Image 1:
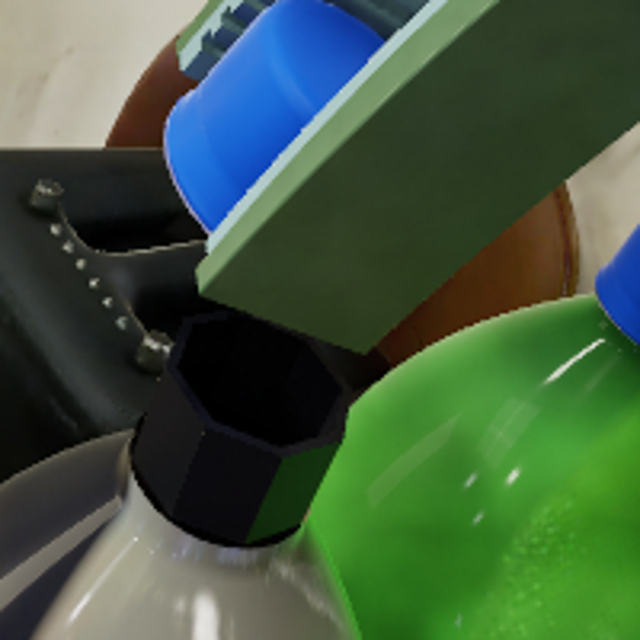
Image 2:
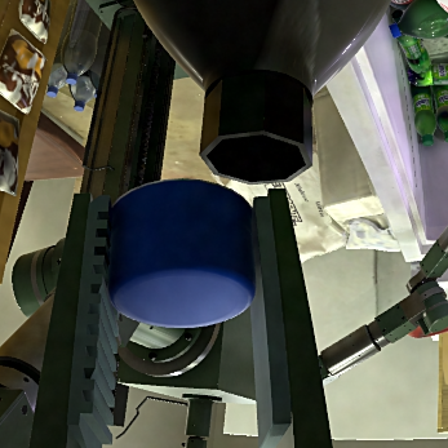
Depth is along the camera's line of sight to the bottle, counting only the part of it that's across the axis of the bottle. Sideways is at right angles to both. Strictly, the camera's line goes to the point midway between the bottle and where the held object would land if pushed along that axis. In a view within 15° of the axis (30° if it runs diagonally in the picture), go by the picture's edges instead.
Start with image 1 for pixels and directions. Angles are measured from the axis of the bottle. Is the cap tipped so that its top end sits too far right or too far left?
right
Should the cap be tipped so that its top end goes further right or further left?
left
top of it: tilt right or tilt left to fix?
left
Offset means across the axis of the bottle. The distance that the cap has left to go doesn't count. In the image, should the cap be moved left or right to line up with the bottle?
Right
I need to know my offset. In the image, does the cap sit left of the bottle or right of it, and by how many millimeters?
Left of it, 9.1 mm
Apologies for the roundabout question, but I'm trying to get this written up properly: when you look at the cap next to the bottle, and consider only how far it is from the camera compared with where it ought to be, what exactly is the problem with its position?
It's too far from the camera
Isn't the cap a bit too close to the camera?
No
